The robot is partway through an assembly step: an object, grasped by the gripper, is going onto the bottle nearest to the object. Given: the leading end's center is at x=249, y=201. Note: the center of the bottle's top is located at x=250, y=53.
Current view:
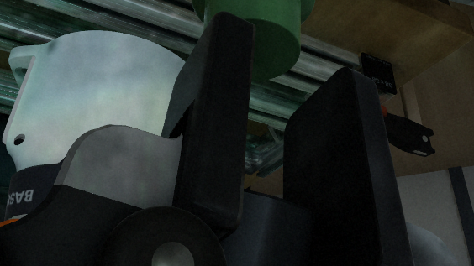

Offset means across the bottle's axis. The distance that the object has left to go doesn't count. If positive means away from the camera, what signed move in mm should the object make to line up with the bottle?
-1.7 mm

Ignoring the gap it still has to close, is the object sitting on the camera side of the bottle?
No

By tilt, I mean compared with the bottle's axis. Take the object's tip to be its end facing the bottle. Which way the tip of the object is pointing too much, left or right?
It points too much to the right.

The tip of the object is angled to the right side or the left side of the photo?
It is angled to the right side.

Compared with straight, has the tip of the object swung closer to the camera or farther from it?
closer

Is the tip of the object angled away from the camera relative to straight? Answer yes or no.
no
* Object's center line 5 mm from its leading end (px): x=242, y=231
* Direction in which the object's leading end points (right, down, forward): [0.23, -0.91, 0.34]

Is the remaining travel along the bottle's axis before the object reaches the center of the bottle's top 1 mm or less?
No
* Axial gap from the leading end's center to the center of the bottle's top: 30.6 mm
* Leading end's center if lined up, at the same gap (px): x=246, y=198
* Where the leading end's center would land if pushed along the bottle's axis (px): x=252, y=58
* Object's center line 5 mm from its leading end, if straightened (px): x=248, y=231
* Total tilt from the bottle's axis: 14.2°
